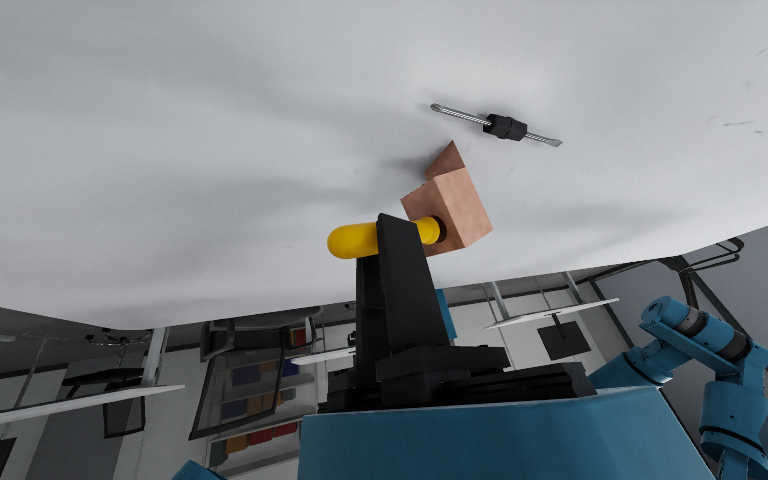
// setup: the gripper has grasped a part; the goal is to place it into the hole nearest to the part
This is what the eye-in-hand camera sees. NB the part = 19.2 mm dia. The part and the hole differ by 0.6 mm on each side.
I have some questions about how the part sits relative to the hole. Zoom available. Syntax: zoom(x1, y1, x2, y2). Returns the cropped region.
zoom(340, 170, 490, 320)
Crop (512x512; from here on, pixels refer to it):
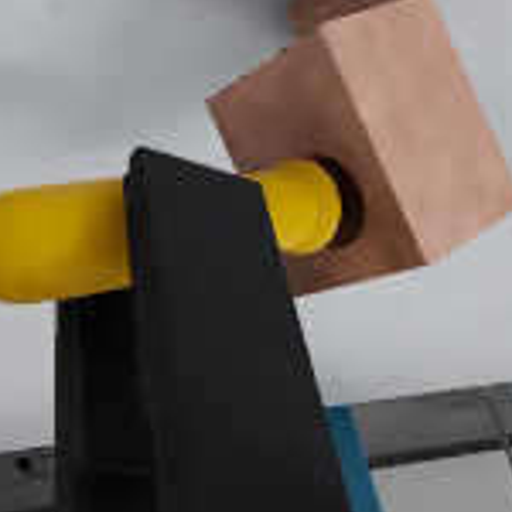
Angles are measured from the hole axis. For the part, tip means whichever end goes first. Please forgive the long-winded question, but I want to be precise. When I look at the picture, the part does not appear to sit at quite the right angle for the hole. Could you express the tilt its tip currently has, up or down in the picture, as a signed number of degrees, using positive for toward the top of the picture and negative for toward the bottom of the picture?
-12°
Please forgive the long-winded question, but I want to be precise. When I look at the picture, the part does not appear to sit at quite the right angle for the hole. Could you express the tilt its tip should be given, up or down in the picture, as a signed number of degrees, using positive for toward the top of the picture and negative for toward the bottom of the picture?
+12°
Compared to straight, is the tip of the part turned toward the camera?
No
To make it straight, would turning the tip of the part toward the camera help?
Yes
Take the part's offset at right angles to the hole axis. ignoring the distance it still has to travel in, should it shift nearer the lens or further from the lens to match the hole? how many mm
nearer the lens, 2.1 mm
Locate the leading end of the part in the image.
(304, 205)
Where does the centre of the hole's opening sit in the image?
(323, 201)
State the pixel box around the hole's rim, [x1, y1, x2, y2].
[285, 153, 365, 248]
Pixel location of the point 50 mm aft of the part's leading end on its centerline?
(109, 233)
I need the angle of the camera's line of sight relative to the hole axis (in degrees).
44°
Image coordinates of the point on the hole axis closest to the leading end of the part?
(313, 207)
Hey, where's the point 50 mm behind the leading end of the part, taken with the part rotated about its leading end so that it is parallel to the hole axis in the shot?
(111, 301)
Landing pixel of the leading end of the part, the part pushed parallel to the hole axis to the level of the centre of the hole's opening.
(314, 200)
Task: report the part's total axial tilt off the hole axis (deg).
14°
